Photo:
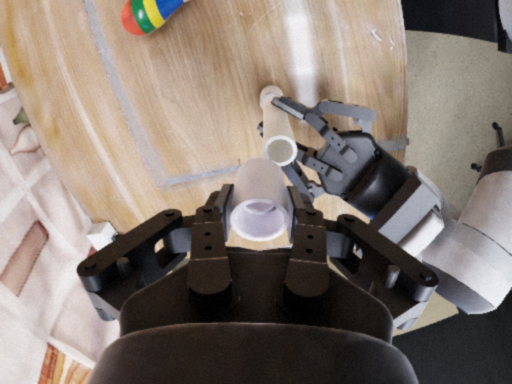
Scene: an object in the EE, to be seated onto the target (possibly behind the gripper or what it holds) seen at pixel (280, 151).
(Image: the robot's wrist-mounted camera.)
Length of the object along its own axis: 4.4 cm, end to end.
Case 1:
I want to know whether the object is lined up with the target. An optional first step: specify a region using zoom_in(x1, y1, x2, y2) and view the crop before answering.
zoom_in(210, 110, 330, 230)
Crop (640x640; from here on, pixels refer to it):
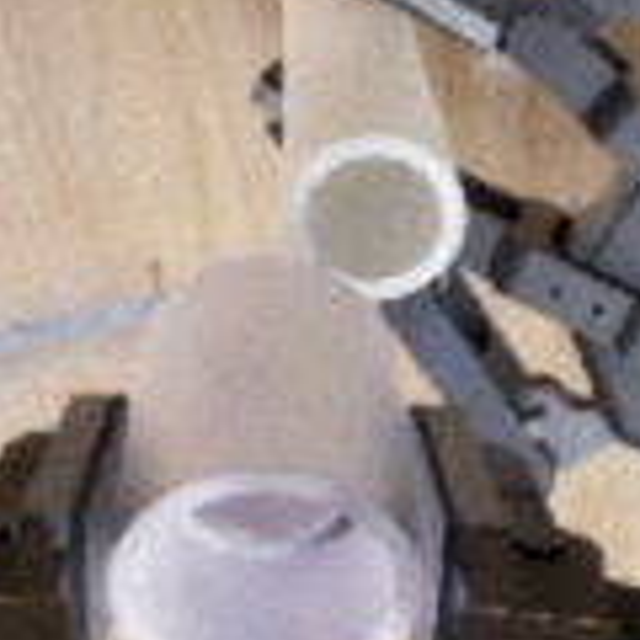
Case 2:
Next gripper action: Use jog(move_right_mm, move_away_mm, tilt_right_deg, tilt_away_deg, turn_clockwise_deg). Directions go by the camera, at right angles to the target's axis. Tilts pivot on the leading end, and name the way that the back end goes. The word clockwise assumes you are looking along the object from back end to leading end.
jog(15.9, -8.1, 0, -1, 0)
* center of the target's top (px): (373, 221)
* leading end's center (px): (266, 366)
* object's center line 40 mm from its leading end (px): (264, 572)
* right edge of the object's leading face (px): (394, 360)
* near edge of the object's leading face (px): (258, 254)
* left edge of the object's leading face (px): (140, 372)
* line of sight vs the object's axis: 33.8°
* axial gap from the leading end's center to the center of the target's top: 25.3 mm
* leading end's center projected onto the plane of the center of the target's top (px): (269, 274)
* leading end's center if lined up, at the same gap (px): (385, 308)
